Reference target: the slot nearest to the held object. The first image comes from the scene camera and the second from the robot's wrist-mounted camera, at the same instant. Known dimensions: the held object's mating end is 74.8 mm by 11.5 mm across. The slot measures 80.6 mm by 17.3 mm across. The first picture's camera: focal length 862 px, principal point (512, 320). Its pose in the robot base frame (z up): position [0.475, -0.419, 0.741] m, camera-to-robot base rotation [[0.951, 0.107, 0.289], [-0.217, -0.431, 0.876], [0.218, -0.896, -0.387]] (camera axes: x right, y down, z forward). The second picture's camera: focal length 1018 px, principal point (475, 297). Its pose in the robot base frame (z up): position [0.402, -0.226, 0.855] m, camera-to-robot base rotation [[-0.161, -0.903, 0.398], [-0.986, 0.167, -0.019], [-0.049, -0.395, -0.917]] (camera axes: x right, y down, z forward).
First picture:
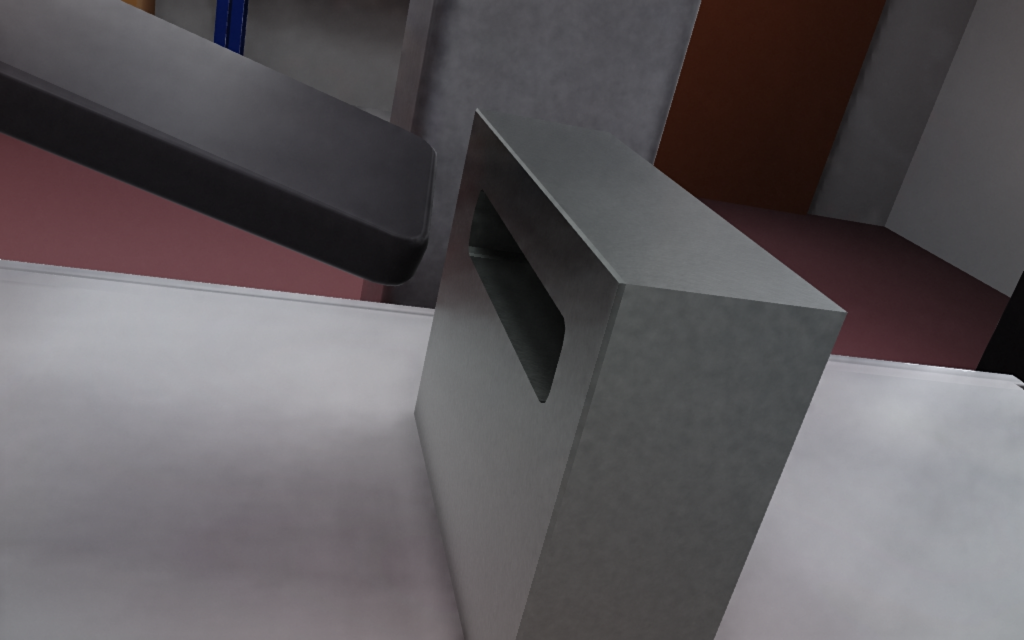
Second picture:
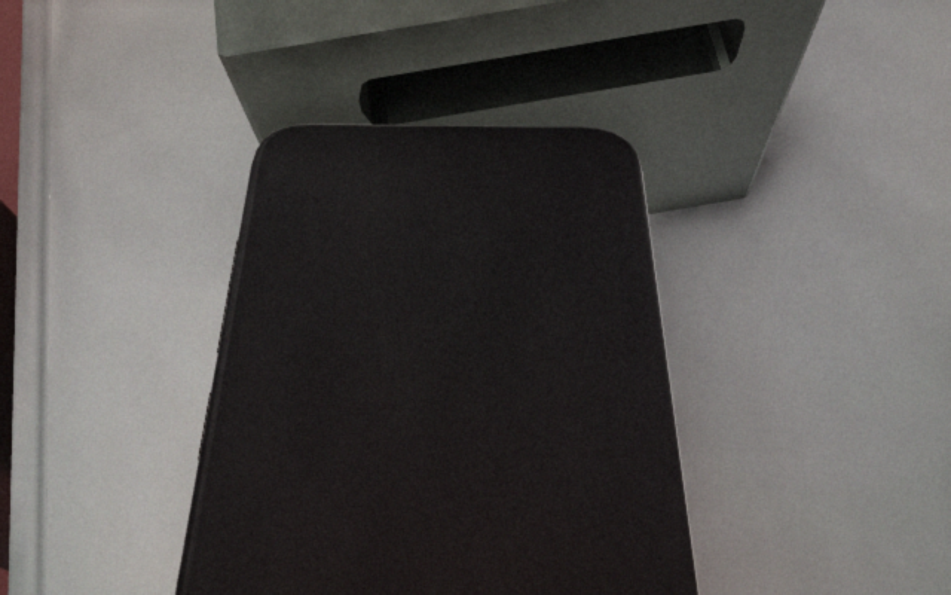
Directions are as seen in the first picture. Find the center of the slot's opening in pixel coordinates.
(506, 278)
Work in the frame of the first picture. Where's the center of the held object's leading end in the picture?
(428, 210)
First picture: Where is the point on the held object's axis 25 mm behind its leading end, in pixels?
(325, 166)
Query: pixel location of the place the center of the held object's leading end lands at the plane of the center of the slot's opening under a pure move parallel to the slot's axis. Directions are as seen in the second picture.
(436, 79)
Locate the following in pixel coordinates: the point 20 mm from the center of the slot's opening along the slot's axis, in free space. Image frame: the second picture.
(570, 156)
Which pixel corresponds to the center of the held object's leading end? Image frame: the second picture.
(447, 140)
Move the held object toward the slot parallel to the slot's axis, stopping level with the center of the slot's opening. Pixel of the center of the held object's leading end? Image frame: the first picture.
(489, 219)
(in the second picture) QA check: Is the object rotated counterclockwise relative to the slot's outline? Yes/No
No
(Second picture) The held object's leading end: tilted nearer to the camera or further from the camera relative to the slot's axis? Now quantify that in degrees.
14 deg further
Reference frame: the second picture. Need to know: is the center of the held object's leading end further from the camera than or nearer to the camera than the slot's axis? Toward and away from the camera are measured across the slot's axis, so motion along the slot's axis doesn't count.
nearer
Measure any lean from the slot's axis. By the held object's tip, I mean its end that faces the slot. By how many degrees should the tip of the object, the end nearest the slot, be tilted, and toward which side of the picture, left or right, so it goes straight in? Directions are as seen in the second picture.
7° to the left
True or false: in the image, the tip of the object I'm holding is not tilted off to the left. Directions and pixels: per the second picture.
True
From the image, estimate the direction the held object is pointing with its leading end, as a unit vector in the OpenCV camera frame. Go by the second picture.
[-0.01, -0.80, 0.59]
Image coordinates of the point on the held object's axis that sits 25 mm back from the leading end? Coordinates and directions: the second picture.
(445, 237)
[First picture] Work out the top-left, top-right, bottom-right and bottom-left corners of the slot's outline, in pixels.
(479, 184), (568, 324), (544, 412), (466, 249)
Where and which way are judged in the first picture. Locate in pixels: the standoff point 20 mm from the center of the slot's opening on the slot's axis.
(414, 267)
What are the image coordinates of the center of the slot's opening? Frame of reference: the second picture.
(551, 74)
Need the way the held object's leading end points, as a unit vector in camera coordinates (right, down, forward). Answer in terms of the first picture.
[0.90, 0.37, 0.24]
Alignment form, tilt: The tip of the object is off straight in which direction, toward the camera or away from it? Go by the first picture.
The tip is off straight by 3° toward the camera.
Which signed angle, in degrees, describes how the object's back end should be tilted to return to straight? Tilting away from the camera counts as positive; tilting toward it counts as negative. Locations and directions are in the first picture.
-3°
